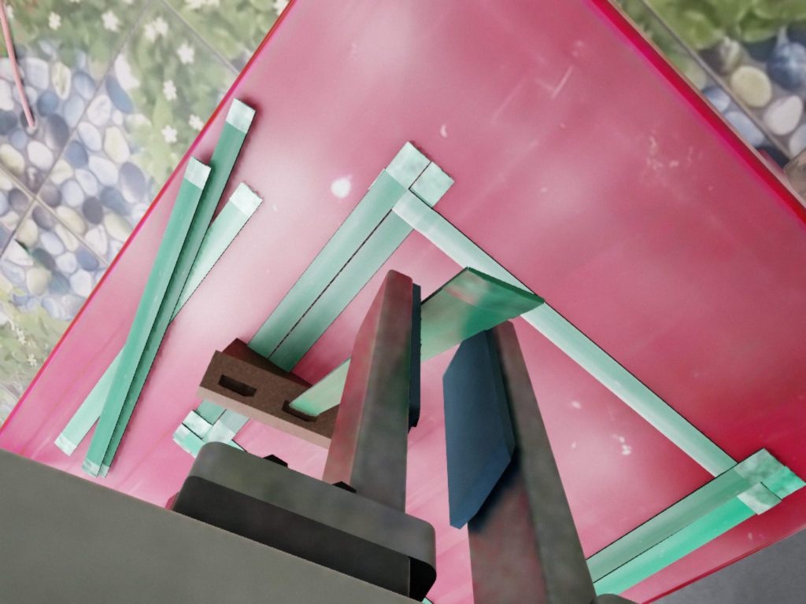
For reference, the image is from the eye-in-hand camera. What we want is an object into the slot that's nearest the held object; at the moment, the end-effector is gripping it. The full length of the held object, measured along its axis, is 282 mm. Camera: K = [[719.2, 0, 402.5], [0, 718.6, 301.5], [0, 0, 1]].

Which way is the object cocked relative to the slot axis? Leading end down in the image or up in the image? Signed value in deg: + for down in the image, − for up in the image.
-4
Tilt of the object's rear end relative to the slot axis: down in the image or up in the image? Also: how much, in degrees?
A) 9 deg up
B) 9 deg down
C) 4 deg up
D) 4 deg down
D
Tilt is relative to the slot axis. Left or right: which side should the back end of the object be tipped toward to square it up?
Right
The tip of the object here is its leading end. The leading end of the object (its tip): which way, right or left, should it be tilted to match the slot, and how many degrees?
Left, 4°
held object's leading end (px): (302,410)
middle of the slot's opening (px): (300,412)
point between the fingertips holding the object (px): (434,330)
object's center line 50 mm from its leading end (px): (315,402)
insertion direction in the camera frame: [-0.32, 0.27, 0.91]
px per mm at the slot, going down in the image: 1.8
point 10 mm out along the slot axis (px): (303,410)
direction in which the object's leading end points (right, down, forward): [-0.26, 0.22, 0.94]
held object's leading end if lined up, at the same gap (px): (302,410)
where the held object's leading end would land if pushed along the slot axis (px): (299,412)
